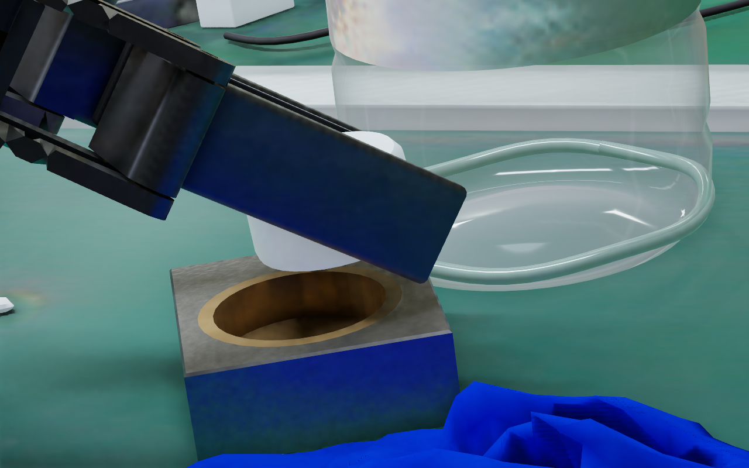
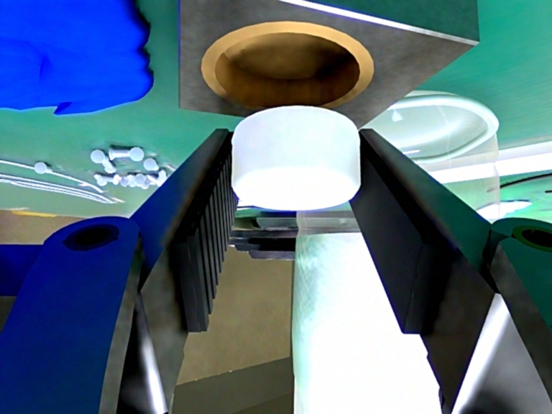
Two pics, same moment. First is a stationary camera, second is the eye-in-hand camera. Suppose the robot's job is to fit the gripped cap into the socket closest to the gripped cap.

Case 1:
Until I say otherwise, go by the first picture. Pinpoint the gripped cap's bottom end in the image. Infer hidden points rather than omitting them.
x=338, y=235

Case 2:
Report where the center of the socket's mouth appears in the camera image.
x=299, y=304

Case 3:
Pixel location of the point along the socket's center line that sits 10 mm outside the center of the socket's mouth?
x=293, y=260

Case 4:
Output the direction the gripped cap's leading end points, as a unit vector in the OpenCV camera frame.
[0.23, 0.90, 0.36]

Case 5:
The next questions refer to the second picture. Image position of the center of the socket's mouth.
x=286, y=78

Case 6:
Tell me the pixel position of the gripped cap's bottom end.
x=295, y=138

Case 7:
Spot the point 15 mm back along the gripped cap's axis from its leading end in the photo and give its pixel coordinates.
x=295, y=188

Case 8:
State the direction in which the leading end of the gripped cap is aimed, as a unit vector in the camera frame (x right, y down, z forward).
[0.01, -0.97, 0.26]

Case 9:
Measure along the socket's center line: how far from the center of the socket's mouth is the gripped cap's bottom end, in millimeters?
11.8 mm

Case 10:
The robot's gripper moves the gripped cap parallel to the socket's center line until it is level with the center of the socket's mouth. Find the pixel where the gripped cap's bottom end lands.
x=295, y=100

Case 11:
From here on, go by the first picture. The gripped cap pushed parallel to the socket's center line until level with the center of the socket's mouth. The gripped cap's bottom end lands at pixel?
x=346, y=286

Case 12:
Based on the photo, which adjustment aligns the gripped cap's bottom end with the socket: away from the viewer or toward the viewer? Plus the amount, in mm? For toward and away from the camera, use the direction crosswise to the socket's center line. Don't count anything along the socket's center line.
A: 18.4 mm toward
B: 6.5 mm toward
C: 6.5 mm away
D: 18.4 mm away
B

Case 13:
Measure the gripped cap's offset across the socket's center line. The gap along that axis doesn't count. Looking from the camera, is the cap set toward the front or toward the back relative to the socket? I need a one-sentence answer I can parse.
It is set toward the back.

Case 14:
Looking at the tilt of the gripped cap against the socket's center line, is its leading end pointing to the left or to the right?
Right
